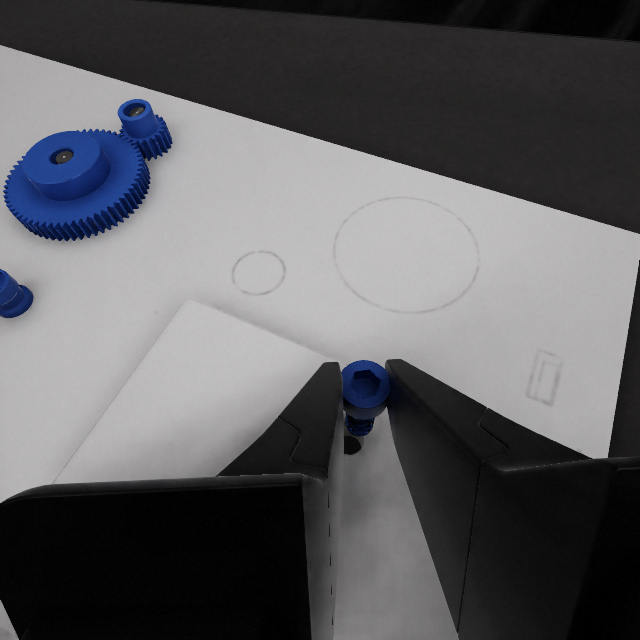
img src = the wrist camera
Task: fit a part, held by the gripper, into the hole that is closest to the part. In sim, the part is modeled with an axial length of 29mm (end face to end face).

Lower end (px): (359,422)
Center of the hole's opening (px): (349,439)
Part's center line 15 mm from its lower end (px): (361,403)
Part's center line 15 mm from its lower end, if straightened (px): (361,407)
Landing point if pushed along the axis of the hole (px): (358,427)
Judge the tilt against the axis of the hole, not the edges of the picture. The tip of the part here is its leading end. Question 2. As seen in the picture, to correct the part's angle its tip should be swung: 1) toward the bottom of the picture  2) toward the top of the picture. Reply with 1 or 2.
2
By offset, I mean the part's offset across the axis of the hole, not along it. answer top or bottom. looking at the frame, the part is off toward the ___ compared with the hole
top
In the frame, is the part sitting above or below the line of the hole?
Above
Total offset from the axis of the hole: 4.7 mm
